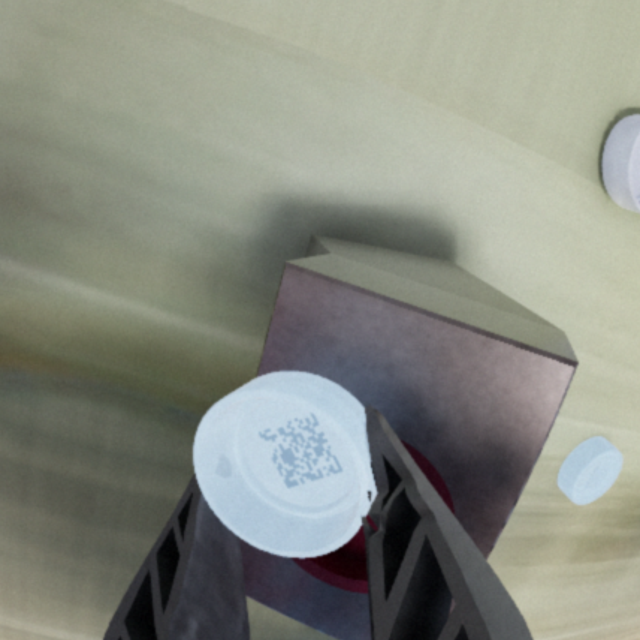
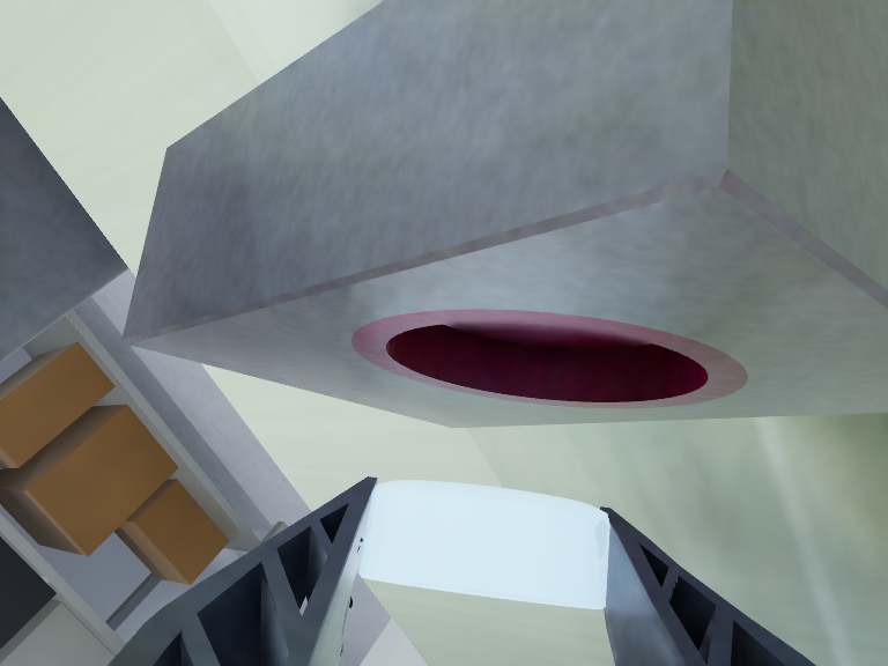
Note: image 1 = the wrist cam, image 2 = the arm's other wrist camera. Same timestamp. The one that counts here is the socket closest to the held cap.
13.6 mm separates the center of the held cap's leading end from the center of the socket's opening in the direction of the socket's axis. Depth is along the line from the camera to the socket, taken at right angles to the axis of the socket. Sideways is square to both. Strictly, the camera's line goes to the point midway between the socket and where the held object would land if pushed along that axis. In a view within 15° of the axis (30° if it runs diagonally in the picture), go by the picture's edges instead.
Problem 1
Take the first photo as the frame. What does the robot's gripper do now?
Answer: Move the held cap 16.7 mm to the right and 14.7 mm further from the camera. Then slide it straight in.
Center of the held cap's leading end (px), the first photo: (302, 450)
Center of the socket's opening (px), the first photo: (354, 516)
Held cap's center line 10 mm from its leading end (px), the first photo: (280, 473)
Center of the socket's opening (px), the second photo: (542, 368)
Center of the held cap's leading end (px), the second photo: (490, 497)
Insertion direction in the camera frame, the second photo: [0.12, -0.96, 0.26]
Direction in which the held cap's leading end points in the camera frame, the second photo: [0.12, -0.95, 0.28]
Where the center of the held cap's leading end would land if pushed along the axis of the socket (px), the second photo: (500, 399)
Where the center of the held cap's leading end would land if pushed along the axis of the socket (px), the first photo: (326, 425)
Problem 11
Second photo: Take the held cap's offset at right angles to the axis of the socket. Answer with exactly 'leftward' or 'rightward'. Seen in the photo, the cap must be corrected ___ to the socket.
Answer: rightward
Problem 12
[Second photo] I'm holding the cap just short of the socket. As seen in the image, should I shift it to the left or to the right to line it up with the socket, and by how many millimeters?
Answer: To the right, 4.8 mm
